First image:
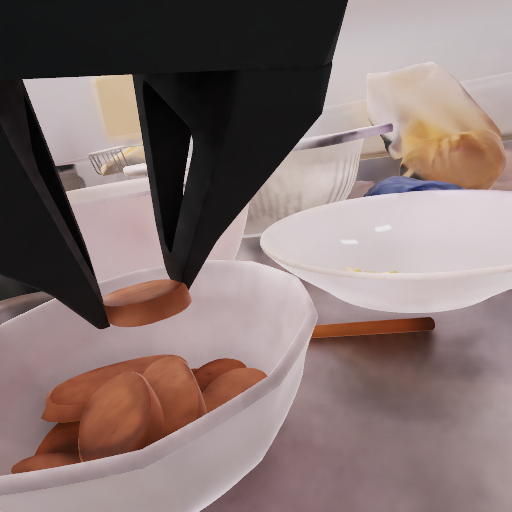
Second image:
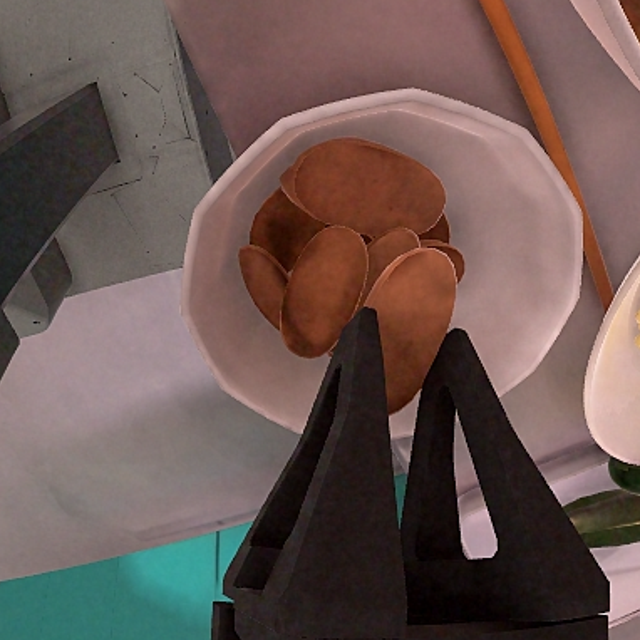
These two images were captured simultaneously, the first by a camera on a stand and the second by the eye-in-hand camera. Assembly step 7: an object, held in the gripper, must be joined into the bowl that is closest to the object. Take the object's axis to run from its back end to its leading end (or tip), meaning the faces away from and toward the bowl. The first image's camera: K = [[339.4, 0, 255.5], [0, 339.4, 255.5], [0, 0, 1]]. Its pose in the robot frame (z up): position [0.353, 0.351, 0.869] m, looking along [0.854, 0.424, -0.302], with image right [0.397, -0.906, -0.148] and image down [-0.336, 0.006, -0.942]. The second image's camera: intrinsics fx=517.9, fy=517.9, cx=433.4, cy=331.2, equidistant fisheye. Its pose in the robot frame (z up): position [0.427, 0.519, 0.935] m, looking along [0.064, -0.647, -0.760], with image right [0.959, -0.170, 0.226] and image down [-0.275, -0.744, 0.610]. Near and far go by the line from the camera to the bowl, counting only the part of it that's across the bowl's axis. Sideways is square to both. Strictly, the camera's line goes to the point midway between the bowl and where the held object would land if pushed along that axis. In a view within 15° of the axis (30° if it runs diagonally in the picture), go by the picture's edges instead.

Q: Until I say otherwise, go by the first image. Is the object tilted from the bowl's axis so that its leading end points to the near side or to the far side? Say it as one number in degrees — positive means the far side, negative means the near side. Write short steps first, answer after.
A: If it were straight, the object would be seen about 68° from end-on
It's seen about 80° from end-on
Its back end leans 80 - 68 = 12° to the far side, so its leading end points to the near side
So: -12

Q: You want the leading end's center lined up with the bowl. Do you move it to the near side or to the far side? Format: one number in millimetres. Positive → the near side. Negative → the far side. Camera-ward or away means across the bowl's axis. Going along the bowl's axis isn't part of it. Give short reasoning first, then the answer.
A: The first image: leading end at (146, 307), bowl at (138, 319)
The second image: leading end at (395, 337), bowl at (392, 304)
Let g be the gap along the axis, d the offset away from the first image's camera, and s the offset to the right in the first image
s ≈ 3.2 mm
In the first image it looks 2.8 mm out along the axis: 0.92 g + 0.4 d - 0.01 s = 2.8
In the second image it looks 8.8 mm out along the axis: 0.59 g - 0.59 d + 0.55 s = 8.8
Solving: g = 5.8 mm, d = -6.2 mm
So: -6.2

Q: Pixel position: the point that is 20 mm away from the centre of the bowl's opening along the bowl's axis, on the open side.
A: (122, 263)

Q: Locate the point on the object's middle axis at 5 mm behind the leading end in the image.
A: (141, 292)

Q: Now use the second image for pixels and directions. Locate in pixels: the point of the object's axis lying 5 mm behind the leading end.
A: (400, 345)

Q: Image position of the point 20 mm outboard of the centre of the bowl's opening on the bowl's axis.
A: (406, 351)

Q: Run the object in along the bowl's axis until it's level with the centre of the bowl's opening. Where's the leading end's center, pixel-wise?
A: (392, 324)

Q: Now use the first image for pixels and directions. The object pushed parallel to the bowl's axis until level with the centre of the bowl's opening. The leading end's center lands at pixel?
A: (150, 323)

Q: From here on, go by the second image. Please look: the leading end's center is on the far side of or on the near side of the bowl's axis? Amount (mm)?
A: 6.7 mm to the far side
